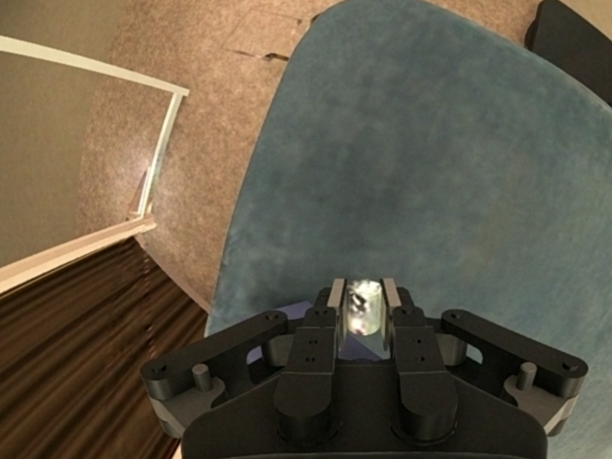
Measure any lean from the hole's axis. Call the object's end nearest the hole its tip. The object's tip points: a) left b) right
b

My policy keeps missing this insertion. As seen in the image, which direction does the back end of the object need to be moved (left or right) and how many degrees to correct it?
Right, 4 degrees

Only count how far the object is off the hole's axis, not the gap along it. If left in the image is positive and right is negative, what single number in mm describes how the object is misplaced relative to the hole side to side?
+2.1 mm

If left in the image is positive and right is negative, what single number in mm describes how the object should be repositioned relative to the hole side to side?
-2.1 mm

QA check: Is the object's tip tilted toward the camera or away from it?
The tip is tilted 5° away from the camera.
